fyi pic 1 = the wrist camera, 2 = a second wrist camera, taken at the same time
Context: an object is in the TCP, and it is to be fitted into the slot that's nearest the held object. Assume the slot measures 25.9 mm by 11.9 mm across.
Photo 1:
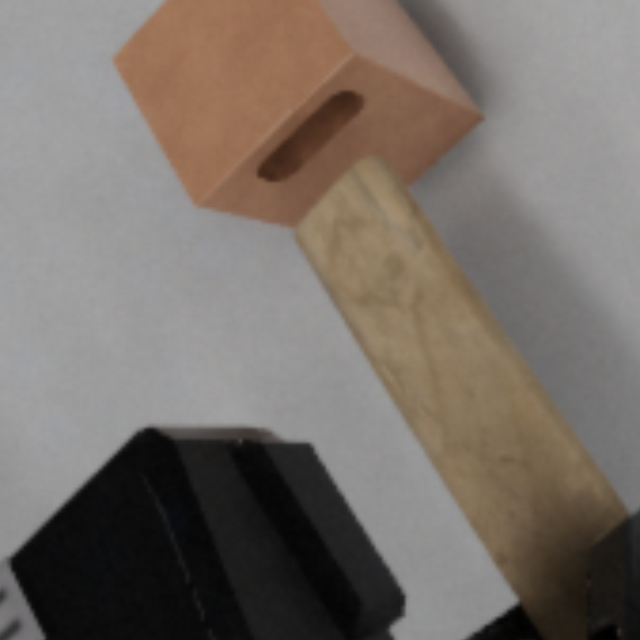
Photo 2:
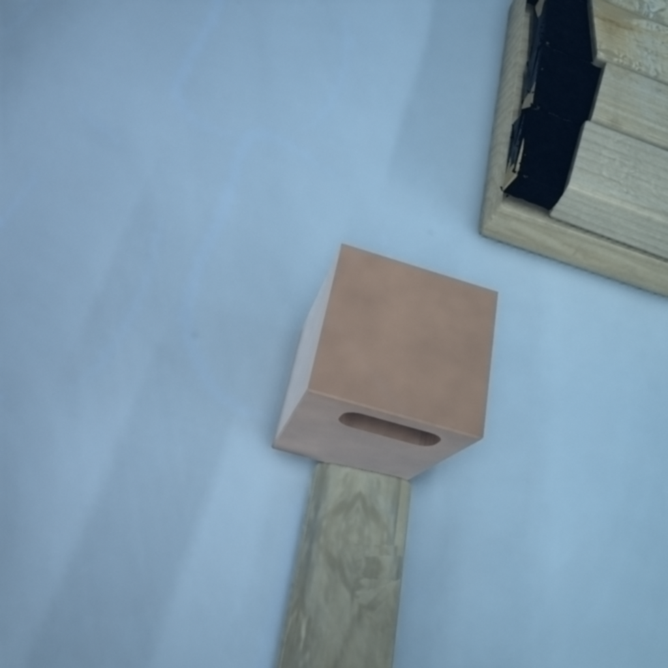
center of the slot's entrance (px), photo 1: [310, 137]
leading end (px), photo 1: [338, 197]
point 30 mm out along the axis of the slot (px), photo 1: [389, 255]
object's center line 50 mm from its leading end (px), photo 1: [471, 403]
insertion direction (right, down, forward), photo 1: [-0.54, -0.75, 0.38]
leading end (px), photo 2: [362, 474]
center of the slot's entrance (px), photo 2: [389, 429]
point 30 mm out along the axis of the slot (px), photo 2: [368, 552]
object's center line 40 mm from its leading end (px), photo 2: [336, 651]
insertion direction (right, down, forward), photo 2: [0.20, -0.88, 0.44]
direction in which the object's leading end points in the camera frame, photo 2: [0.17, -0.85, 0.50]
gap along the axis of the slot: 11.6 mm
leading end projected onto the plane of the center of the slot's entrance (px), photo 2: [370, 430]
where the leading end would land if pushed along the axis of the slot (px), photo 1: [310, 153]
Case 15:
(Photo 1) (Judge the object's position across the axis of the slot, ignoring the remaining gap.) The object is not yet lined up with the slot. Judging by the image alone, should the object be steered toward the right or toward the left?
Toward the right
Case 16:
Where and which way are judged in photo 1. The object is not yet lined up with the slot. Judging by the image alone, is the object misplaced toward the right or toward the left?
Toward the left
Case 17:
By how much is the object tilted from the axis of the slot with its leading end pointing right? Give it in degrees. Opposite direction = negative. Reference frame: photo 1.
+0.8
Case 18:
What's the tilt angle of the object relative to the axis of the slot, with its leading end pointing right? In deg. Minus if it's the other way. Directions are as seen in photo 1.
+0.8
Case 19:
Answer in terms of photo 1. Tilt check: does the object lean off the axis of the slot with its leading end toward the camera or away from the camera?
away
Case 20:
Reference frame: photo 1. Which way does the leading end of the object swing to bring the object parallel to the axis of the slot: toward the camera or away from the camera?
toward
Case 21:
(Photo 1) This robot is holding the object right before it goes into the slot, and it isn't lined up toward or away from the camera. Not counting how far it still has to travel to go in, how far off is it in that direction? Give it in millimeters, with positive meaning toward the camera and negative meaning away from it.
-5.3 mm
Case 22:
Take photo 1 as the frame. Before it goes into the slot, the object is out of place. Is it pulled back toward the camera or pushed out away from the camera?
Pushed out
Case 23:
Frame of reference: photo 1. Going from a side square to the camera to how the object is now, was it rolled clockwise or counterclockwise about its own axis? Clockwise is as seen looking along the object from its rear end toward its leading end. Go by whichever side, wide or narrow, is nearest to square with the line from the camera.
counterclockwise
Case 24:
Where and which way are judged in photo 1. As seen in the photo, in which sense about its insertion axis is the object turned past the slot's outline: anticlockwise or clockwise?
anticlockwise
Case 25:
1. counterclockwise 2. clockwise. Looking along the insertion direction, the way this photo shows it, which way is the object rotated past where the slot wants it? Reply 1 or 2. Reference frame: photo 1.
1
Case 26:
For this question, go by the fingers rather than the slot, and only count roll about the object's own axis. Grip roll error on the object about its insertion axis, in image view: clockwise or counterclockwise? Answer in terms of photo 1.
counterclockwise
